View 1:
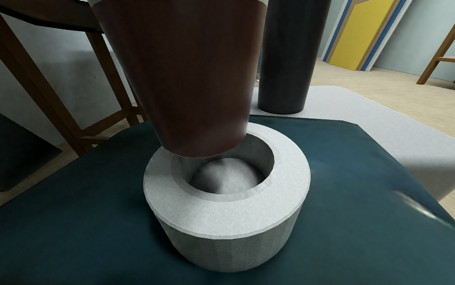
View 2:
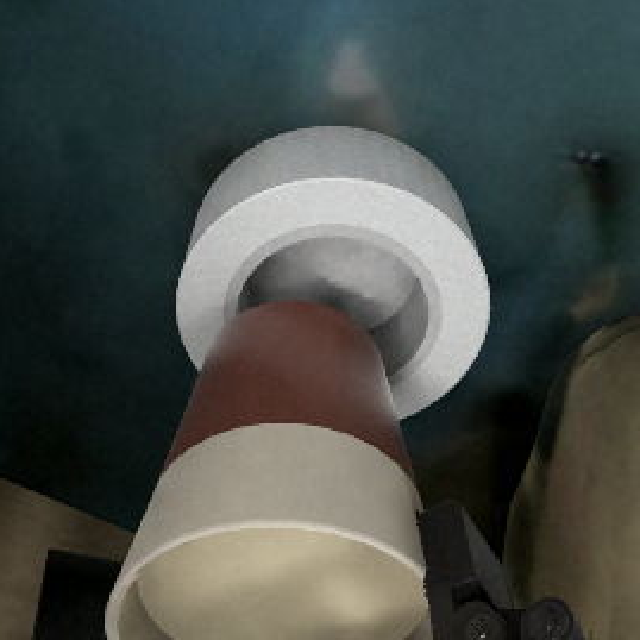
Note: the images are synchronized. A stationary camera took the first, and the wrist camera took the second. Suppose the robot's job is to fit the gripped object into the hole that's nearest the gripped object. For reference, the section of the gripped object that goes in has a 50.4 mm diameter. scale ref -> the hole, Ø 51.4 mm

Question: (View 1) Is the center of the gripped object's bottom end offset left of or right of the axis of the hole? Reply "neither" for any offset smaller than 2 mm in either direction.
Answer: left

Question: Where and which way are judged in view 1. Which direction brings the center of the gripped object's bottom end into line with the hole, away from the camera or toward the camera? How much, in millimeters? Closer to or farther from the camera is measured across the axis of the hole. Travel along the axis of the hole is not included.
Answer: toward, 8 mm

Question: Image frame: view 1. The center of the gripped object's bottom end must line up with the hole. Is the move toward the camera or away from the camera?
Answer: toward

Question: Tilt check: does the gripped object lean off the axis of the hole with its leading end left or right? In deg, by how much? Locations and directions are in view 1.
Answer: left, 1°
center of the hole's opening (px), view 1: x=225, y=154
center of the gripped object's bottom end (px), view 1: x=204, y=133
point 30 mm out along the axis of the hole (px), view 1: x=222, y=100
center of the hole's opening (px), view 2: x=332, y=318
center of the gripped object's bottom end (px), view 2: x=294, y=365
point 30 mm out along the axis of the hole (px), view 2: x=334, y=397
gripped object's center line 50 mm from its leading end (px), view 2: x=286, y=525
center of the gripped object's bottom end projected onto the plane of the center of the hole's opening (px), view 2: x=295, y=342
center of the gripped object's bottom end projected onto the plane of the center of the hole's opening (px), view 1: x=207, y=147
